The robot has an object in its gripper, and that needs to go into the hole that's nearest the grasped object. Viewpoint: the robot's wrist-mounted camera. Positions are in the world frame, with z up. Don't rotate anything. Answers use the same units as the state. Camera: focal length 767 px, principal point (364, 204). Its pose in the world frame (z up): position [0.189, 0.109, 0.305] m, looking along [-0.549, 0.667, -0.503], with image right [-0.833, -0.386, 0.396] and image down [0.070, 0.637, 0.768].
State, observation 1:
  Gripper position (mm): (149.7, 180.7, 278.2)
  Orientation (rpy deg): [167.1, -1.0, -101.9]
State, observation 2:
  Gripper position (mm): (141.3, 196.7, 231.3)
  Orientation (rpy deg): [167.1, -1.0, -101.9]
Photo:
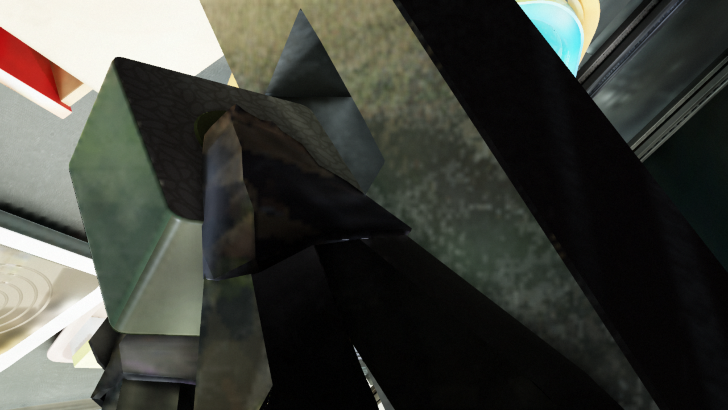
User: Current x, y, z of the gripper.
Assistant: (141.3, 196.7, 231.3)

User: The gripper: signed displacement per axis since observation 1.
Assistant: (-8.4, 16.0, -46.9)
